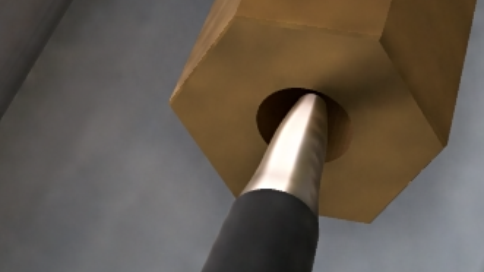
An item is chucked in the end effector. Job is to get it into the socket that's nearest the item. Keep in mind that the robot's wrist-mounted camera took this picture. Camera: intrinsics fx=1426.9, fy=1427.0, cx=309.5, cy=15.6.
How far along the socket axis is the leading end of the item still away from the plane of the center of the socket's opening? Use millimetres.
1 mm

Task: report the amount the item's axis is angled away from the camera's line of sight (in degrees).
35.3

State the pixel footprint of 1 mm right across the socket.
8.1

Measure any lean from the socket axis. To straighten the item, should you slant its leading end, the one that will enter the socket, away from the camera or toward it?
toward

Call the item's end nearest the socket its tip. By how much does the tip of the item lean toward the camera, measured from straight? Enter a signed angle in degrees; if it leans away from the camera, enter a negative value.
-6.7°

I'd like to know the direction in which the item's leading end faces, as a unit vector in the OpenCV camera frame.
[0.18, -0.50, 0.85]

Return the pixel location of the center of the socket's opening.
(304, 126)

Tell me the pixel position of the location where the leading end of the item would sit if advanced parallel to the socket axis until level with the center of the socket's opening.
(314, 98)

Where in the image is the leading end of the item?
(312, 104)

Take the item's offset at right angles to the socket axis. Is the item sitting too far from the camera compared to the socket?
No

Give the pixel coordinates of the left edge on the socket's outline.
(257, 111)

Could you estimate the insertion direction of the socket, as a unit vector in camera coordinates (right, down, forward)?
[0.21, -0.59, 0.78]

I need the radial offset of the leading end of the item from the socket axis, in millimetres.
5
